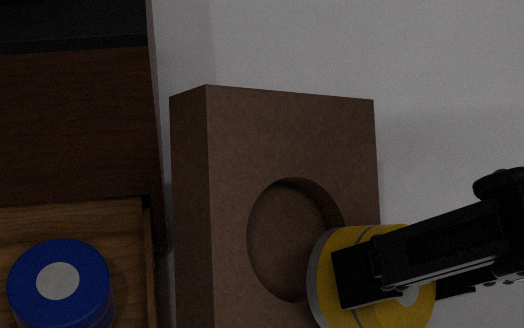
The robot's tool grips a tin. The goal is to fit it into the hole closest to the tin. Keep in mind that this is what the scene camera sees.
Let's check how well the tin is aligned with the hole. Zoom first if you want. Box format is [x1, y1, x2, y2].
[220, 78, 470, 328]
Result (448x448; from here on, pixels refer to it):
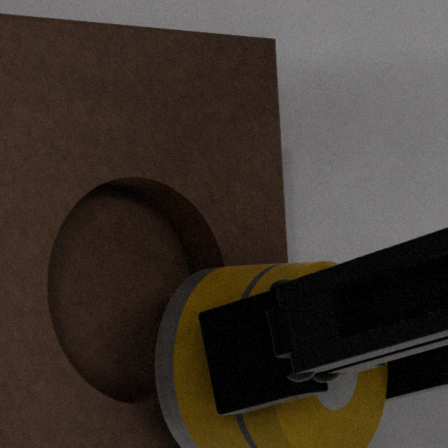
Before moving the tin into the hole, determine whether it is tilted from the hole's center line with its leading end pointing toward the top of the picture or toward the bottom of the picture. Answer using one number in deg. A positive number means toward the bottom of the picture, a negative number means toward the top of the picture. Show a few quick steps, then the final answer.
Leading end at [215, 366]
10 mm back along its center line: [258, 366]
If it were straight, that would be at [249, 365]
The difference has a component of 1.6 px toward the bottom of the picture
At about 5.37 px/mm, that's 1.6 / 5.37 = 0.3 mm
Its tail end leans asin(0.3 / 10) = 2° that way, so its leading end points toward the top of the picture
Answer: -2
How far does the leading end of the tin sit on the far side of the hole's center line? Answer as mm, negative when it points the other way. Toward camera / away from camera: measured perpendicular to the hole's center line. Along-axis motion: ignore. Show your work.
Leading end at [215, 366], hole at [140, 289]
Gap along the axis ≈ 8.3 mm
Pushed straight in, it lands at [188, 367]
Its miss has a component of 42.4 px to the far side
Scale that way ≈ 4.04 px/mm
Offset = 42.4 / 4.04 = 10.5 mm
Answer: 10.5
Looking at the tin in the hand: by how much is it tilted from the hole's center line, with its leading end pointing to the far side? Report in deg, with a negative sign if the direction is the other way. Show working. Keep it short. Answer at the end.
If it were straight, the tin would be seen about 40° from end-on
It's seen about 53° from end-on
Its tail end leans 53 - 40 = 13° to the far side, so its leading end points to the near side
Answer: -13
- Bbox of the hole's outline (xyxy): [47, 177, 227, 403]
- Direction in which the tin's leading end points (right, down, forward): [-0.75, 0.08, 0.66]
